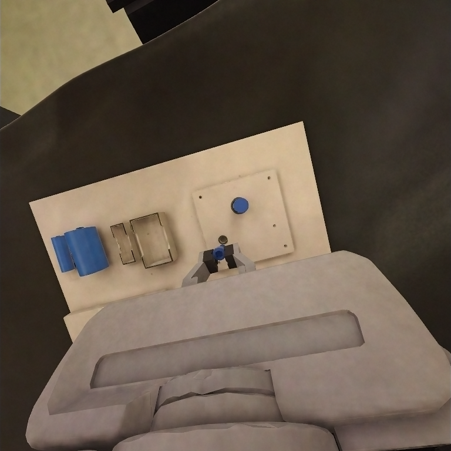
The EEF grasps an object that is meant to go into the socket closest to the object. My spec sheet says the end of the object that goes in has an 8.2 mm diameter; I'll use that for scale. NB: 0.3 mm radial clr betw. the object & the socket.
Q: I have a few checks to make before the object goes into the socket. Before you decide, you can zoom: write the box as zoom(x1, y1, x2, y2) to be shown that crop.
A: zoom(160, 190, 260, 290)
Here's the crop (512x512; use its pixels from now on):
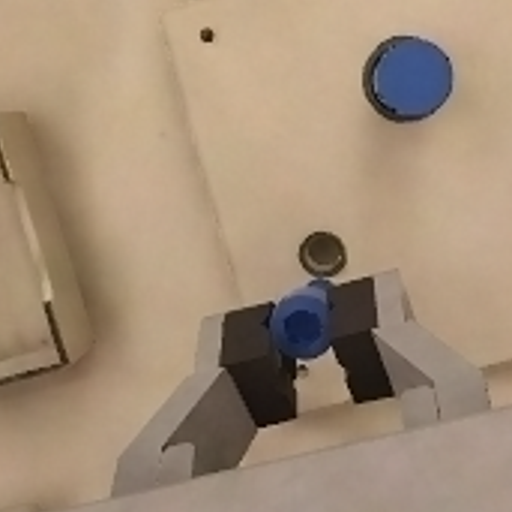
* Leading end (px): [320, 295]
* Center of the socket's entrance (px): [322, 254]
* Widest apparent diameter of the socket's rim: 35 px
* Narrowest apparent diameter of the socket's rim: 34 px
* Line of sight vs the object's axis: 14.3°
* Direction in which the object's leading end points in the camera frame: [0.11, -0.08, 0.99]
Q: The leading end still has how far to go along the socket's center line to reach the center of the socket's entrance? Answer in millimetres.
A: Hard to tell from nearly end-on: roughly 21 to 45 mm. A side view would help.
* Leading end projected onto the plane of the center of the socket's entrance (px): [327, 266]
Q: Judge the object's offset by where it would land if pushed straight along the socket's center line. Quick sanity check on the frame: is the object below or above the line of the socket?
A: Below
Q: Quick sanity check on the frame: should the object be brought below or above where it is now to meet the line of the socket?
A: Above
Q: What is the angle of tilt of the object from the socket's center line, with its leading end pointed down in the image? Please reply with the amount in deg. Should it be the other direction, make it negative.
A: 1.4
